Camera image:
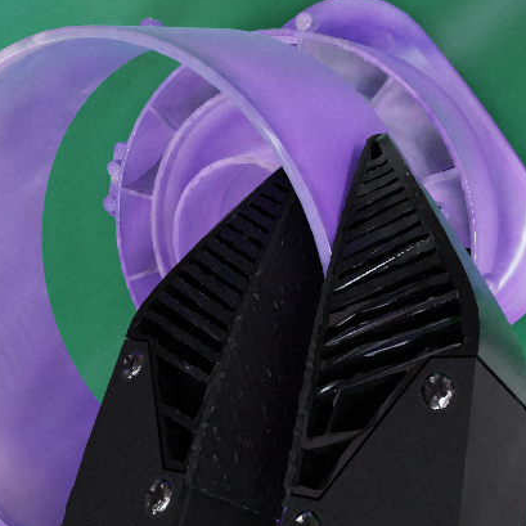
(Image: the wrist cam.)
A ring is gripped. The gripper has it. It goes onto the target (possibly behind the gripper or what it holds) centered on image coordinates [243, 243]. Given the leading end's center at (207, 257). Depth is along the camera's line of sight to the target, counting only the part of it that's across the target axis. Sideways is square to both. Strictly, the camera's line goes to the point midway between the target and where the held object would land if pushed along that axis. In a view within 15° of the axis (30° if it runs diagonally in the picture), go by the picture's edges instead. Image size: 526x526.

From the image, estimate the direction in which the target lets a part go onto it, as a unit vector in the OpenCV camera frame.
[0.42, -0.03, 0.91]
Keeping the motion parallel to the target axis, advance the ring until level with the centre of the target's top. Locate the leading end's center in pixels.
(227, 249)
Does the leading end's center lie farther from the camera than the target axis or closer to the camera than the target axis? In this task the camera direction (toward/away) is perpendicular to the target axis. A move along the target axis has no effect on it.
Farther
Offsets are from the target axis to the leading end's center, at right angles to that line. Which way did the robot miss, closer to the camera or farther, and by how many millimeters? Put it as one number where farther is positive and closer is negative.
+6 mm
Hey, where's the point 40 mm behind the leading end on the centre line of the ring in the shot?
(109, 296)
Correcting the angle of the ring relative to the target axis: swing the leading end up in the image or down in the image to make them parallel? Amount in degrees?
0°
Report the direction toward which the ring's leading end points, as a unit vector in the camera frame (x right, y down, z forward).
[0.41, -0.02, 0.91]
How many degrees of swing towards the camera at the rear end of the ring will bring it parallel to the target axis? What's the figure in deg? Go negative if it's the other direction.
-1
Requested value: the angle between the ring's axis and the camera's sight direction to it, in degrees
35°
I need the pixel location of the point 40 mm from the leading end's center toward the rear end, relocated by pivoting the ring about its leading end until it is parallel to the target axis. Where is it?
(107, 298)
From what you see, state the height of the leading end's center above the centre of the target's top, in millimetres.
11 mm
